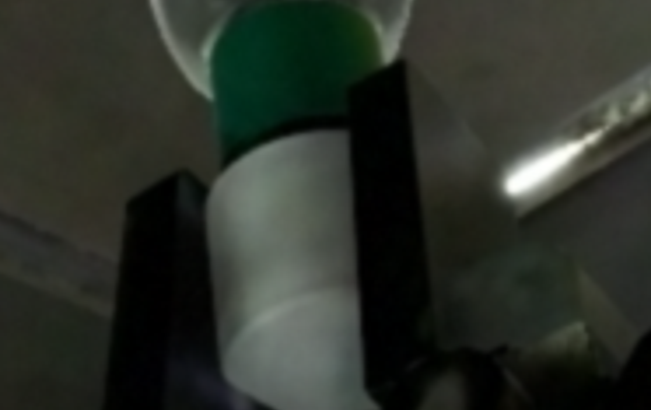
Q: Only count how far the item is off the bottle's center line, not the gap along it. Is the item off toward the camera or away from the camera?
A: toward the camera
